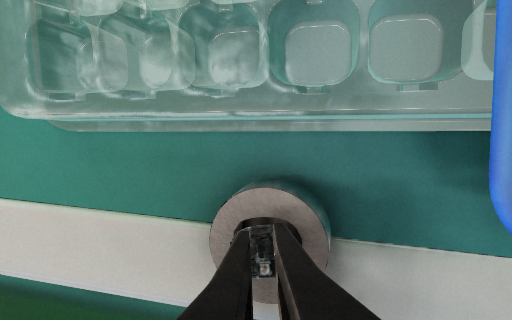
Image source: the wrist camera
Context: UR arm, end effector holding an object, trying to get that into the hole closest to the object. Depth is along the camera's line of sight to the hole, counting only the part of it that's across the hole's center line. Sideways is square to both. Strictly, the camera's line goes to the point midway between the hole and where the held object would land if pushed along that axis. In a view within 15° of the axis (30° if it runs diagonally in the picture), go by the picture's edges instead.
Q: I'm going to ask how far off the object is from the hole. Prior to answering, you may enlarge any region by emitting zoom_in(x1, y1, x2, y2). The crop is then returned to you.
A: zoom_in(200, 190, 330, 320)
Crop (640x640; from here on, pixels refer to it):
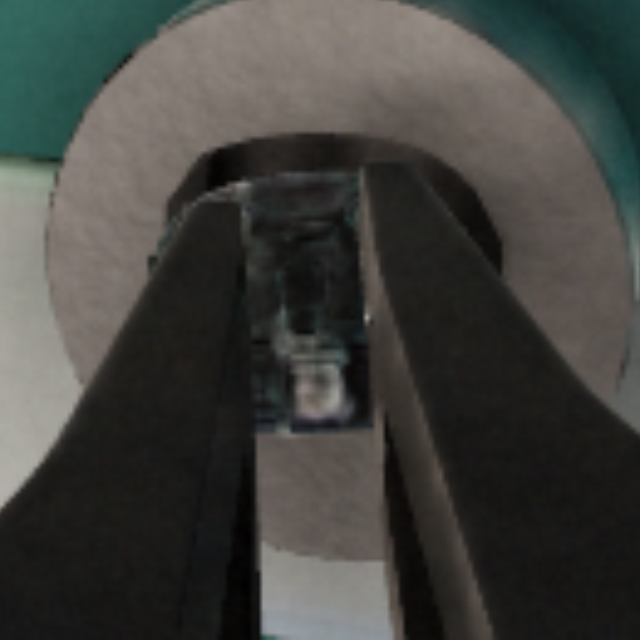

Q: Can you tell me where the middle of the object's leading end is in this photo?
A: (310,303)

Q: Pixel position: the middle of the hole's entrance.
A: (327,280)

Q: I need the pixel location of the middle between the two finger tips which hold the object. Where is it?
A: (304,257)

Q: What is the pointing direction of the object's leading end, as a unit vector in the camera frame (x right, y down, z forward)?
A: [-0.02, -0.25, 0.97]

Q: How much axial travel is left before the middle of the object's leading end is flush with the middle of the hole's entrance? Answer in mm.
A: 4 mm

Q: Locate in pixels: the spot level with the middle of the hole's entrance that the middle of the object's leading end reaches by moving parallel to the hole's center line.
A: (322,282)

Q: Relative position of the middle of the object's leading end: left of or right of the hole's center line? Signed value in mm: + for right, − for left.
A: 0

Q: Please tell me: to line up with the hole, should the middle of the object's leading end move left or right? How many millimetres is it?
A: 0 mm

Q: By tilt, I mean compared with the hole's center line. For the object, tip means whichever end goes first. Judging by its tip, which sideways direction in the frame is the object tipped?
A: Left

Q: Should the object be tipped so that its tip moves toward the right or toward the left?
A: Its tip should move toward the right.
